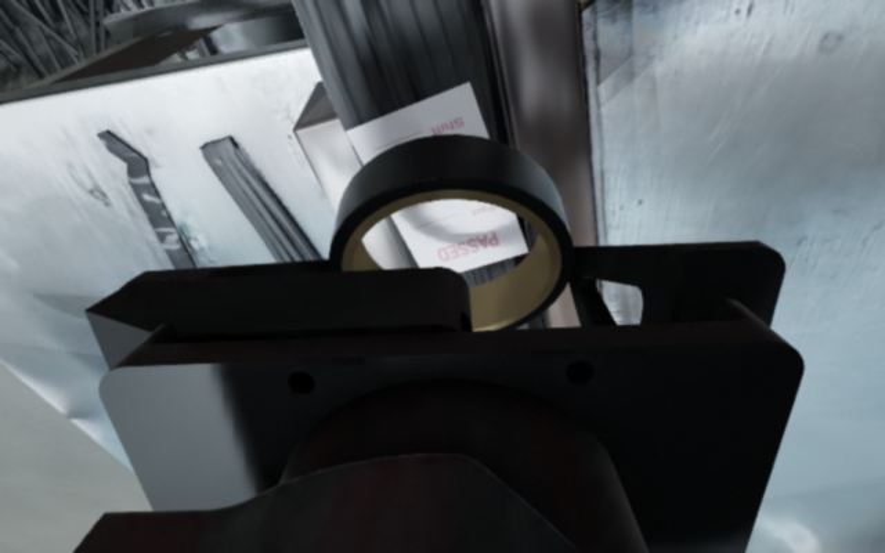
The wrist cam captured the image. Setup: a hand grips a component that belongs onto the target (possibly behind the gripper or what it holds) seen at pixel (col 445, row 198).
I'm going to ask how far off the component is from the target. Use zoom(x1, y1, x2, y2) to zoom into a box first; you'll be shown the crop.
zoom(260, 0, 740, 480)
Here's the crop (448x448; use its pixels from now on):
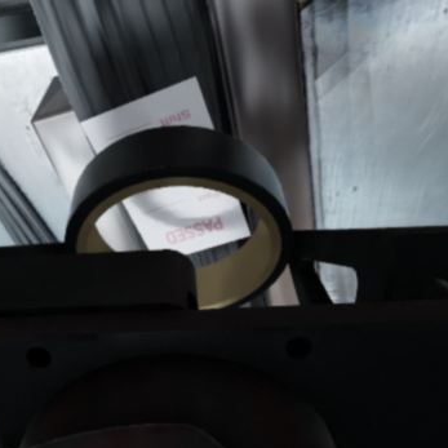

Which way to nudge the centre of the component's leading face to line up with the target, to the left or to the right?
Left

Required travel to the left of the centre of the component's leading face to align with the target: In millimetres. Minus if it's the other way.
2.0

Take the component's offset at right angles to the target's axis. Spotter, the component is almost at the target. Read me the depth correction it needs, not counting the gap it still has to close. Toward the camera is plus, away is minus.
-10.6 mm

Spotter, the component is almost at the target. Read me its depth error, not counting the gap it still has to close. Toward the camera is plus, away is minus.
+10.6 mm

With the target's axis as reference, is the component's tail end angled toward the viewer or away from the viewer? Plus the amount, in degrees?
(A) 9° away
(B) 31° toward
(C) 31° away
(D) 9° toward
A

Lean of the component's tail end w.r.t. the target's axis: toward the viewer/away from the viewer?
Away

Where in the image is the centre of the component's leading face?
[177, 216]

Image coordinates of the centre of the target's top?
[173, 185]

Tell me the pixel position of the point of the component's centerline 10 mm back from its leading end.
[178, 234]

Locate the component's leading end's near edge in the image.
[178, 124]

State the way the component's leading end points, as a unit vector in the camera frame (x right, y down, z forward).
[-0.01, -0.75, 0.66]

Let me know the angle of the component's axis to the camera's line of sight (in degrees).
43°

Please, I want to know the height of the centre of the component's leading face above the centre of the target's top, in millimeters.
43.3 mm

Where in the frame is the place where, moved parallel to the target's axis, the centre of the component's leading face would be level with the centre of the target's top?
[177, 165]

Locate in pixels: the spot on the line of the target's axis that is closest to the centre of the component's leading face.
[172, 237]

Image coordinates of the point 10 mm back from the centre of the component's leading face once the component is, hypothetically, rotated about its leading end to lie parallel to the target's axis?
[177, 231]
